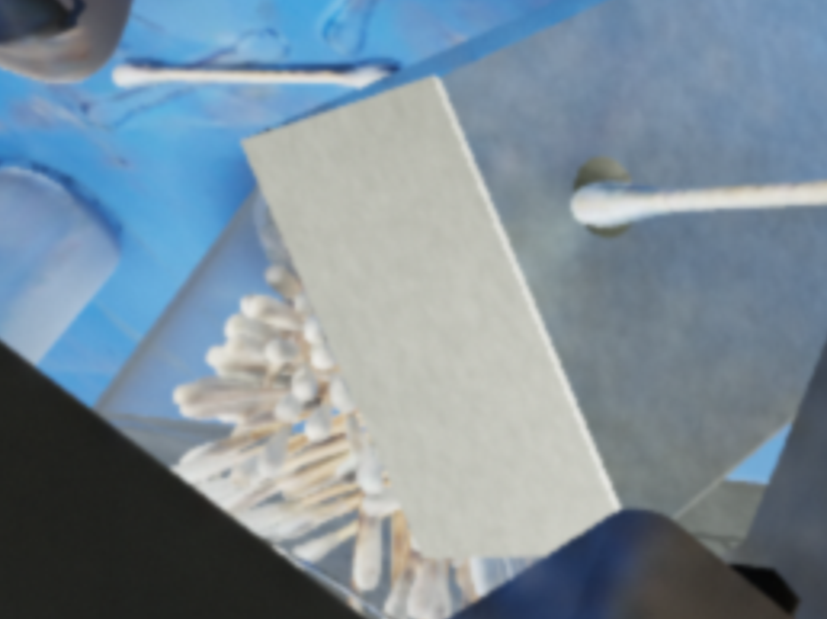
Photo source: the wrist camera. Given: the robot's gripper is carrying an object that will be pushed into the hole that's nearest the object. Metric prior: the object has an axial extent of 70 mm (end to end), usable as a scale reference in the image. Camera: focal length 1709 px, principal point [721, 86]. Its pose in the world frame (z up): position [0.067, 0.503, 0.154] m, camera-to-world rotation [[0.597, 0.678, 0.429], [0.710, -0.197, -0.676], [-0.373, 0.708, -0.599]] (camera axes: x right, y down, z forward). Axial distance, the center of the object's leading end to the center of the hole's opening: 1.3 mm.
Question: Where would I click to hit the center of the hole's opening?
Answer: [605, 197]
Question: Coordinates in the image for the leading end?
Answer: [578, 205]
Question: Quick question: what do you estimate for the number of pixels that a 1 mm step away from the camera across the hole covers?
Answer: 6.8
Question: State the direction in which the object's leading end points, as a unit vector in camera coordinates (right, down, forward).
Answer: [-0.69, 0.08, 0.72]
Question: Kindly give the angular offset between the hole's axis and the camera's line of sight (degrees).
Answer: 43
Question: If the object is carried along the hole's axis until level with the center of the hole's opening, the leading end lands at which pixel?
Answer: [571, 207]
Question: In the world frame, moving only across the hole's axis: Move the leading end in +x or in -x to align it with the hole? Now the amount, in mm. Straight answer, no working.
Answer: 3.1 mm +x
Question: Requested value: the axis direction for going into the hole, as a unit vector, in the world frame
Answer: [0.00, -1.00, 0.00]
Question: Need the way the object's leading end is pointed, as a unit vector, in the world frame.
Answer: [-0.04, -0.99, -0.12]
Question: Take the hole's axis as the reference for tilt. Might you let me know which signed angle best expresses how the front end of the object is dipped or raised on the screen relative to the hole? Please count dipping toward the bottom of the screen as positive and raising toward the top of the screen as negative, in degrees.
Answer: -6°
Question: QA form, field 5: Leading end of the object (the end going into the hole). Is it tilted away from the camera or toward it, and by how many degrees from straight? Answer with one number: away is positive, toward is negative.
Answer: 4°
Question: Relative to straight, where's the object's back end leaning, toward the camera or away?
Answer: It's leaning toward the camera.
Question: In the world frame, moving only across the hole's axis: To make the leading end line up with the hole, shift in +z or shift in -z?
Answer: -z
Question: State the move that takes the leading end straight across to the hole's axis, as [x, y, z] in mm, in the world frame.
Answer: [3.1, 0.0, -4.1]
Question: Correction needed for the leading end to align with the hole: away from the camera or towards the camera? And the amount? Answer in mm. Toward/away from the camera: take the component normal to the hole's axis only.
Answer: 5.1 mm away
